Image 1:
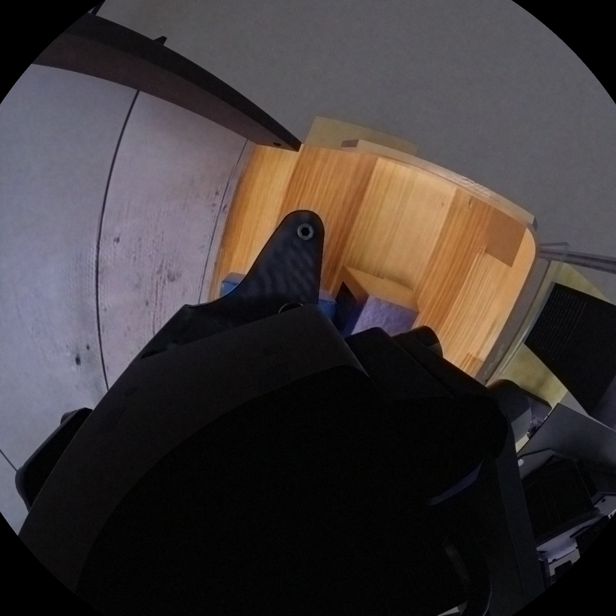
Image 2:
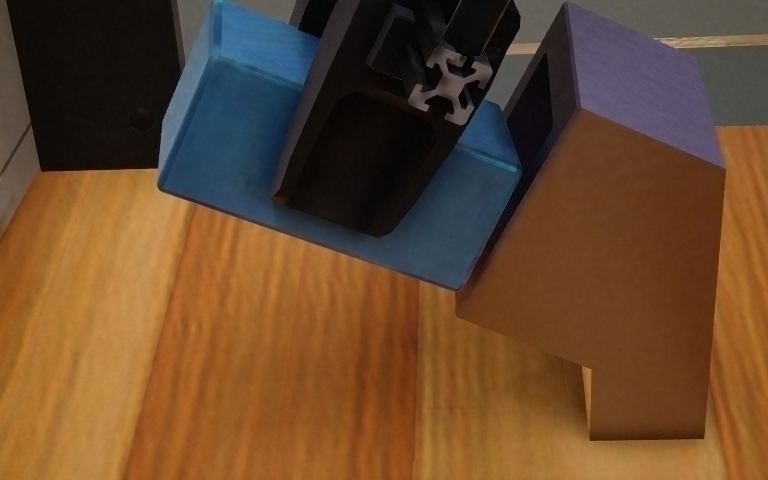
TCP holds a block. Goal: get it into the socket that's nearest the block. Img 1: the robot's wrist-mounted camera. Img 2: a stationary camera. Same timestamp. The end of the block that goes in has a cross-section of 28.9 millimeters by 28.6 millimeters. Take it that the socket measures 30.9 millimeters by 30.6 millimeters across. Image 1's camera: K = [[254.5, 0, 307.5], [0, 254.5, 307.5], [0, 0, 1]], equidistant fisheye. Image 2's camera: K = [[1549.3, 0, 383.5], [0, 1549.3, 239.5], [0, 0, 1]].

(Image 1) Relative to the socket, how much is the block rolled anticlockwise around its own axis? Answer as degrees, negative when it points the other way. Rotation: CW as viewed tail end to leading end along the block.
+7.1
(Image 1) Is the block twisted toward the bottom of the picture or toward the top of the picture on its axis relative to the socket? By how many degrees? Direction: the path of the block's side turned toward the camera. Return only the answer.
7.1° up
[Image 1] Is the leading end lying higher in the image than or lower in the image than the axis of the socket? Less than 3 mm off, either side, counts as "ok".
Lower
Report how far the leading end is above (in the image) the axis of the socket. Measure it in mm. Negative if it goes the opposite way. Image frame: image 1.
-4
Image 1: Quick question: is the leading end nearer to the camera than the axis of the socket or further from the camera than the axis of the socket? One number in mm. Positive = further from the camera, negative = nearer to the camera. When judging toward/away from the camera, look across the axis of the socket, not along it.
+11
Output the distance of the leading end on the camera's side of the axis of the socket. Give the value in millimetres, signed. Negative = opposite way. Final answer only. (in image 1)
-11
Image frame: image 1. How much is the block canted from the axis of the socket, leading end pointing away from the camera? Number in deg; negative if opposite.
-1.4
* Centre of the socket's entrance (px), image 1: [338, 314]
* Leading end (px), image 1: [326, 319]
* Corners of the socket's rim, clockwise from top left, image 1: [342, 280], [357, 301], [333, 352], [324, 325]
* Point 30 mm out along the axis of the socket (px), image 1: [286, 299]
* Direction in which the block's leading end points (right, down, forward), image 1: [0.96, 0.19, 0.20]
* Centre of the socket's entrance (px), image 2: [513, 149]
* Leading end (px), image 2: [483, 198]
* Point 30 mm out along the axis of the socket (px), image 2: [372, 91]
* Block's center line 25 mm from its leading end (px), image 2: [364, 155]
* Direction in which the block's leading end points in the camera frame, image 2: [0.91, 0.32, 0.27]
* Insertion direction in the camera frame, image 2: [0.91, 0.36, 0.19]
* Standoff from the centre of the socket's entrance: 3 mm
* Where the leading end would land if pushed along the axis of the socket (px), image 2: [495, 203]
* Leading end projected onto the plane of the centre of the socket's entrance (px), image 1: [330, 320]
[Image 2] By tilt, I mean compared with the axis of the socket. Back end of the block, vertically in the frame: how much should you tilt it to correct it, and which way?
1.9°, up
